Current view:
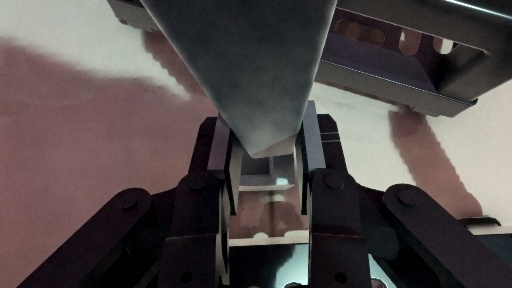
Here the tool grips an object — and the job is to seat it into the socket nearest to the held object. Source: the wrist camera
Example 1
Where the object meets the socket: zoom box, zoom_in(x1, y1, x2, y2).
zoom_in(190, 90, 310, 210)
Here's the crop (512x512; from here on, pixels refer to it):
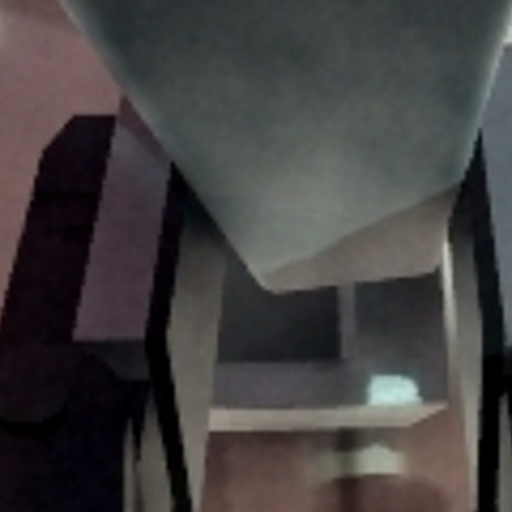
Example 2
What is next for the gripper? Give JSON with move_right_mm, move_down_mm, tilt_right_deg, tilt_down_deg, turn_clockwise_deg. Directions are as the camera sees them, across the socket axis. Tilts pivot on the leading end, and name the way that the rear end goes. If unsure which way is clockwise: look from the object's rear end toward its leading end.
{"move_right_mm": -9.0, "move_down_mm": 7.7, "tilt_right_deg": 5, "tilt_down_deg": -2, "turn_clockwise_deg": 5}
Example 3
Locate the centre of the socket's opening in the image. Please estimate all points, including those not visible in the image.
(261, 269)
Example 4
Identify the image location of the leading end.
(340, 193)
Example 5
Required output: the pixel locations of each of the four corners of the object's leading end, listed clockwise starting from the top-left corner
(238, 115), (419, 91), (443, 272), (259, 295)
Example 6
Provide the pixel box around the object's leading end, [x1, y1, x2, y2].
[238, 91, 443, 295]
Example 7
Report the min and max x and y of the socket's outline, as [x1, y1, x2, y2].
[167, 177, 357, 364]
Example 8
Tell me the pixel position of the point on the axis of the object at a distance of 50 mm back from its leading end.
(323, 93)
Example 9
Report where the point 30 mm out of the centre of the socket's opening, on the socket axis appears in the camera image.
(265, 225)
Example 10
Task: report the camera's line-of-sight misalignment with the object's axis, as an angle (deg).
10°
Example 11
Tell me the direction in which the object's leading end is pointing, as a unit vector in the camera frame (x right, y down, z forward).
[0.06, 0.14, 0.99]
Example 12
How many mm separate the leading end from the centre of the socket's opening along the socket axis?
Can't tell exactly from nearly end-on: probably 7 to 26 mm. A look from the side would help.
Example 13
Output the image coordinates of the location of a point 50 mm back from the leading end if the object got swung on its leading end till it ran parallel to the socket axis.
(376, 75)
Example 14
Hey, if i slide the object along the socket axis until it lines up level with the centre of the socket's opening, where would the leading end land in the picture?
(335, 207)
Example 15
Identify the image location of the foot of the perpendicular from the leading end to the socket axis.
(262, 258)
